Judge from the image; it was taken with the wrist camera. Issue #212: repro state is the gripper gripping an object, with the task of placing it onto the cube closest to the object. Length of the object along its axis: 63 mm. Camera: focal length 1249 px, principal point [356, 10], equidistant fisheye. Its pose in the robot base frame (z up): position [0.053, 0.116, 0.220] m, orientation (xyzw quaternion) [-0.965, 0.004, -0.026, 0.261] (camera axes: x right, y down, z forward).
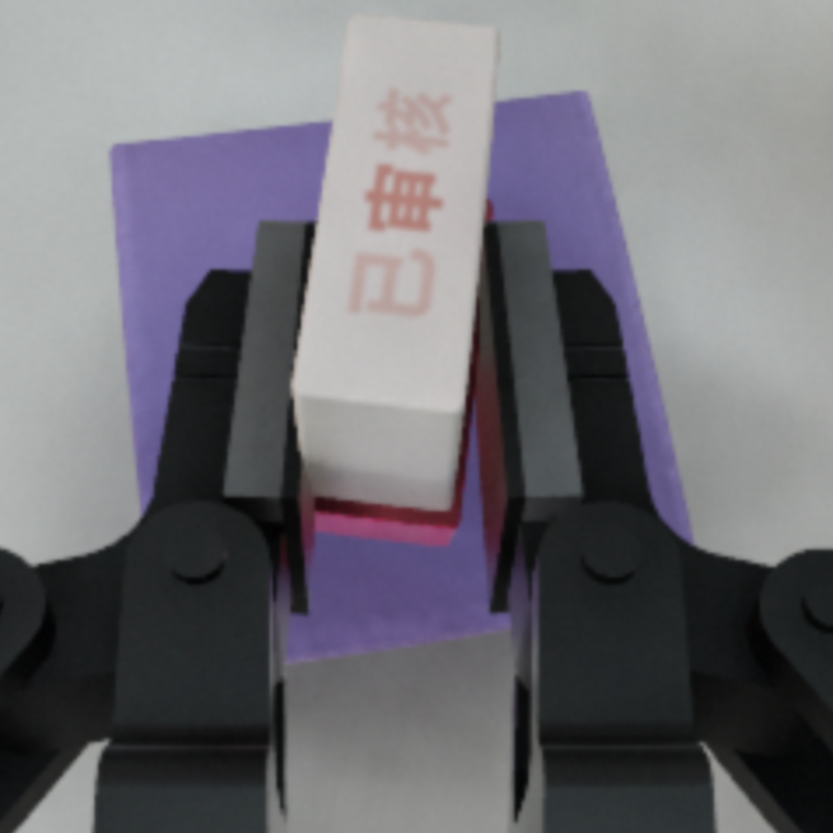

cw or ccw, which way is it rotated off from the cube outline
cw

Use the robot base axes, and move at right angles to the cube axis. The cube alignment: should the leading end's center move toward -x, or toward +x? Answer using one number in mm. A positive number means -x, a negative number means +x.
0

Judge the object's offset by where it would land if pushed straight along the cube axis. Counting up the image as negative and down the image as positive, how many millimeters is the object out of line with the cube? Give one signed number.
+4 mm

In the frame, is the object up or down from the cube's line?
It's down from the line in the frame.

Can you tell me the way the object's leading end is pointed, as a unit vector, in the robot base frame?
[0.07, 0.00, -1.00]

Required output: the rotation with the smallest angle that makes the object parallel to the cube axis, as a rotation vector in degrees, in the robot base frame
[0, 4, 0]

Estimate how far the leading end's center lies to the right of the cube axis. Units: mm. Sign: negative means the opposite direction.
0

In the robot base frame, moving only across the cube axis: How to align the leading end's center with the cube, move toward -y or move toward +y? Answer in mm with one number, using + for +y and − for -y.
4

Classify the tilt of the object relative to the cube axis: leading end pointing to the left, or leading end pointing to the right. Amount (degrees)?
Right, 4°

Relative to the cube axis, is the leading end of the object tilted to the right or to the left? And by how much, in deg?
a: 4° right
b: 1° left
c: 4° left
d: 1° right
a

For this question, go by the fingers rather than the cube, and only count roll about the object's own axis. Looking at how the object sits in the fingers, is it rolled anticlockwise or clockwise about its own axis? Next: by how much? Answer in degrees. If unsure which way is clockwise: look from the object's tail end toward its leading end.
Clockwise, 7°

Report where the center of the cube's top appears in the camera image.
[394, 364]

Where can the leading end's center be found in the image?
[395, 389]

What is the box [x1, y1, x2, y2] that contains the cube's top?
[106, 86, 706, 675]

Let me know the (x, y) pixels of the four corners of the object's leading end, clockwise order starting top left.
[345, 239], [481, 254], [449, 547], [302, 529]

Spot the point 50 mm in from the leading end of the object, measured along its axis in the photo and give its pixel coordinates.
[401, 256]

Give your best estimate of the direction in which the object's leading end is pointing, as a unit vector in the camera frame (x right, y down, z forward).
[0.02, 0.51, 0.86]

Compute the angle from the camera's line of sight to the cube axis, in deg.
15°

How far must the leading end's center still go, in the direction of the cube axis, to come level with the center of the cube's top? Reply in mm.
Unclear from nearly end-on: roughly 0 to 5 mm. A side view would settle it.

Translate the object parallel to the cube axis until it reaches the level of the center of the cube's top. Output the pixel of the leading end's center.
[393, 395]

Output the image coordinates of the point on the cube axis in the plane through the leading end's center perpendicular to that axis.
[396, 358]

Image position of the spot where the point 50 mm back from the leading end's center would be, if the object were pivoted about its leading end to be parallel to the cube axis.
[440, 257]

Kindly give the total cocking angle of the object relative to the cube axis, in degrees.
4°
